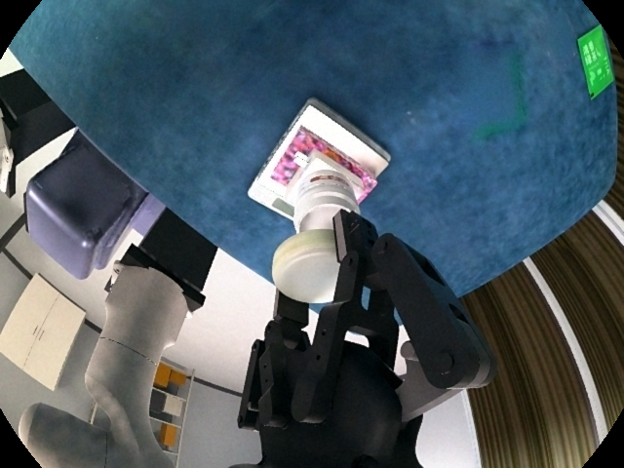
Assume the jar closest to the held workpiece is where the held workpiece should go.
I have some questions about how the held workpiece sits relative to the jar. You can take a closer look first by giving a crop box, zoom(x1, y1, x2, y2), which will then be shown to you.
zoom(220, 160, 380, 320)
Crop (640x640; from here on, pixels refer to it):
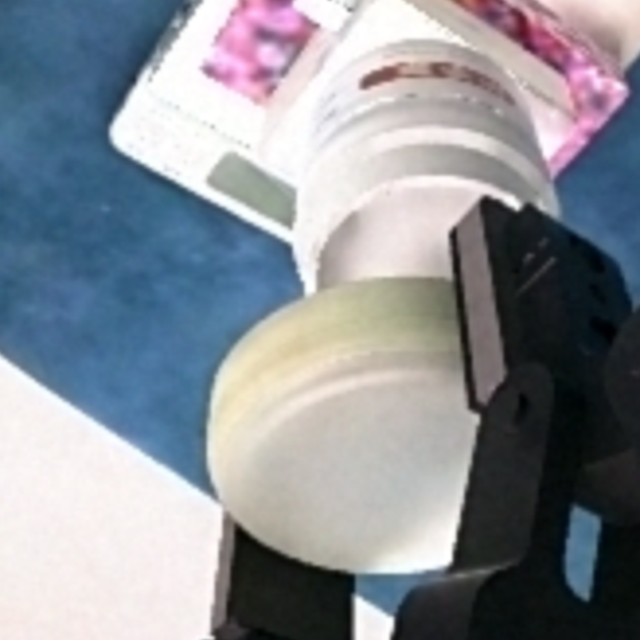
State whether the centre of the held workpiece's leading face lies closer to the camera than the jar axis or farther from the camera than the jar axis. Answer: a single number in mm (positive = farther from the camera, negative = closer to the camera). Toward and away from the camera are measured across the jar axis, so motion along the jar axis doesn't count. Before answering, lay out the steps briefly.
Leading end at (393, 411), jar at (431, 282)
Gap along the axis ≈ 29.6 mm
Pushed straight on, it lands at (390, 286)
Its miss has a component of 2.1 px farther from the camera
Scale that way ≈ 4.46 px/mm
Offset = 2.1 / 4.46 = 0.5 mm
Answer: 0.5
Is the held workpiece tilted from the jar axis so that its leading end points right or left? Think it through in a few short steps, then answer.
Leading end at (393, 411)
10 mm back along its center line: (399, 463)
If it were straight, that would be at (394, 462)
The difference has a component of 4.0 px right
At about 6.94 px/mm, that's 4.0 / 6.94 = 0.6 mm
Its back end leans asin(0.6 / 10) = 3° that way, so its leading end points left
Answer: left
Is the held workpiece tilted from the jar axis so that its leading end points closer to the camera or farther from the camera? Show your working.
If it were straight, the held workpiece would be seen about 47° from end-on
It's seen about 49° from end-on
Its back end leans 49 - 47 = 2° farther from the camera, so its leading end points closer to the camera
Answer: closer
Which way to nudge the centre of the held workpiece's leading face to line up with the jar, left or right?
right
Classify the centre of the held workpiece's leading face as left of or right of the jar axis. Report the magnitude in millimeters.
7.1 mm left
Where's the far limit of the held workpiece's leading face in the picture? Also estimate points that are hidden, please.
(400, 514)
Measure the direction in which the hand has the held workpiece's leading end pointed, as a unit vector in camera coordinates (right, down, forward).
[-0.06, -0.68, 0.74]
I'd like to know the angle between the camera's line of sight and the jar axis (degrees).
39
